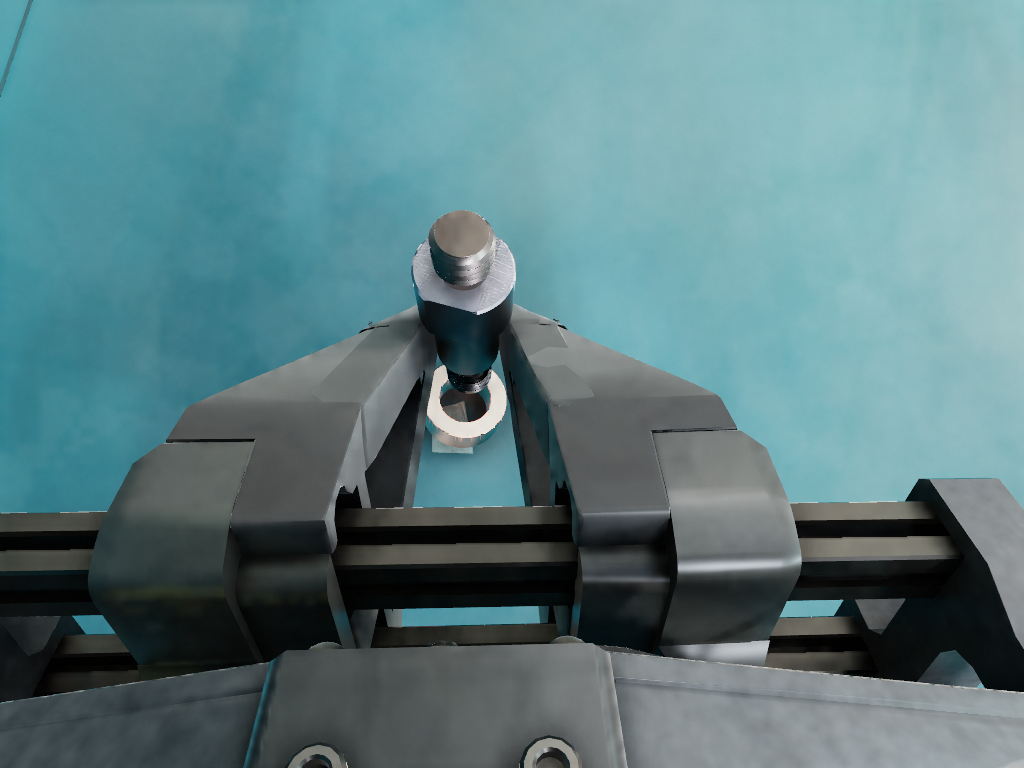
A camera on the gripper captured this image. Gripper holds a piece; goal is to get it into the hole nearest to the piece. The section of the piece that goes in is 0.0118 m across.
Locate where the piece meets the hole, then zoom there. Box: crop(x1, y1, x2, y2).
crop(360, 290, 550, 480)
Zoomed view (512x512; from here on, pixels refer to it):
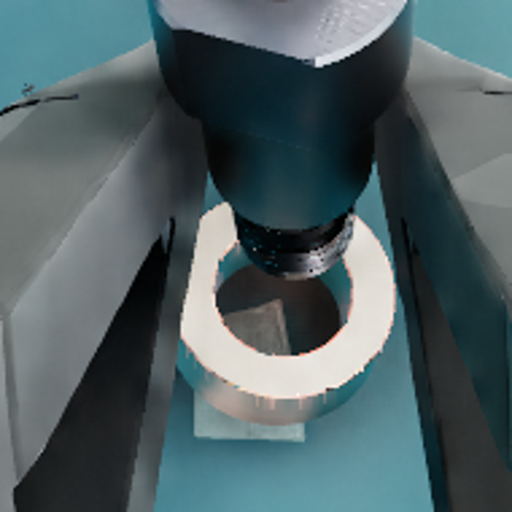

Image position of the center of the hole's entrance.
x=283, y=290

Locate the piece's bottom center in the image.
x=296, y=231

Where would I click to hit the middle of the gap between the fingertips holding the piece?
x=290, y=78

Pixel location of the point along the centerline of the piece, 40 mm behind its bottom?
x=286, y=44

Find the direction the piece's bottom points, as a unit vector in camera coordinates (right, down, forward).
[-0.04, 0.35, 0.93]

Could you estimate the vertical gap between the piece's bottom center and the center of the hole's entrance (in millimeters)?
20.6 mm

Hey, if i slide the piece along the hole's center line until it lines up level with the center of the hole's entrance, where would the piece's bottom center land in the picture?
x=276, y=306

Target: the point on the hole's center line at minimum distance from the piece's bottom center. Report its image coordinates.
x=303, y=213

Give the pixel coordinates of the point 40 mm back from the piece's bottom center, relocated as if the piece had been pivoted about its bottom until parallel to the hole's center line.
x=348, y=27

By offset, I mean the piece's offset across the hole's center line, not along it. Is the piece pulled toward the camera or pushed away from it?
pulled

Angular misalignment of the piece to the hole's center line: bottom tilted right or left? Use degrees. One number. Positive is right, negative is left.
6

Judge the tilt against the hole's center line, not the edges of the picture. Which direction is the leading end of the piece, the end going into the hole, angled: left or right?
right

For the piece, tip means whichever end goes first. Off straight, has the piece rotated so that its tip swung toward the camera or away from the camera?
Away from the camera
